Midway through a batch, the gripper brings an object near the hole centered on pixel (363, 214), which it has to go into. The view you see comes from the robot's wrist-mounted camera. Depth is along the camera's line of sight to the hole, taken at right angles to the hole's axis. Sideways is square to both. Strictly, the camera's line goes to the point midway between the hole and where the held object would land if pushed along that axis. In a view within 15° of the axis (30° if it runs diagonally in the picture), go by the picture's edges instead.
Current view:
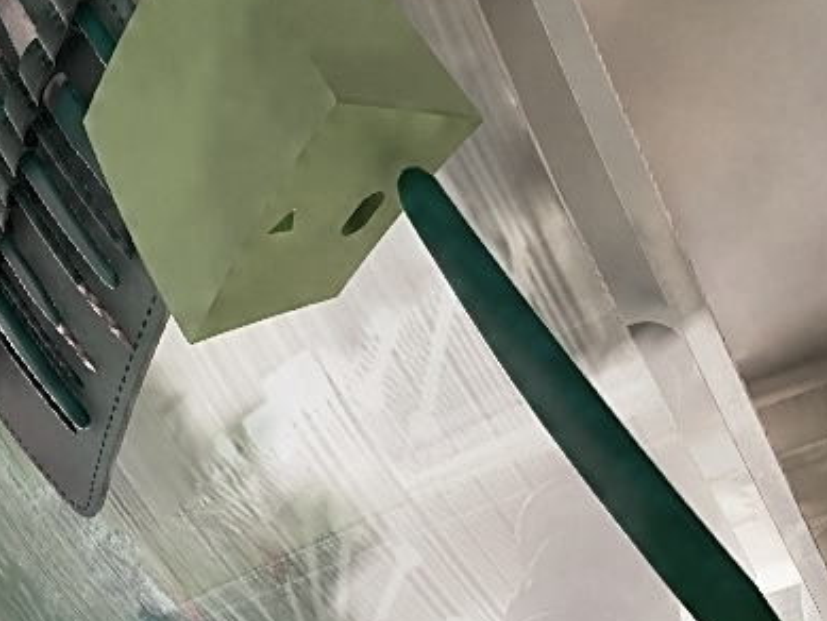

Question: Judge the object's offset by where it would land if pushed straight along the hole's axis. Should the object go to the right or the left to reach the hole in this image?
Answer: The left
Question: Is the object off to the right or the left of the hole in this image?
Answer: The right
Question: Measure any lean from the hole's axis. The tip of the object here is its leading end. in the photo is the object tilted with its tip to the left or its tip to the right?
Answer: right
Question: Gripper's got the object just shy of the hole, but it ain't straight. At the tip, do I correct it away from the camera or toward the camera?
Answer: Toward
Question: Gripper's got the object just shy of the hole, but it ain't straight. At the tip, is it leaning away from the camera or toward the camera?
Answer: Away
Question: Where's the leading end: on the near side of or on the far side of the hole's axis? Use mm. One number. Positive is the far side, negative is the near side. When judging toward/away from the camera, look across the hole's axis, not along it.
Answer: -6
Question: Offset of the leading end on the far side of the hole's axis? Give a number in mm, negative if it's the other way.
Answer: -6
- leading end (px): (406,172)
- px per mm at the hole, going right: 8.0
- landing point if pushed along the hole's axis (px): (397,160)
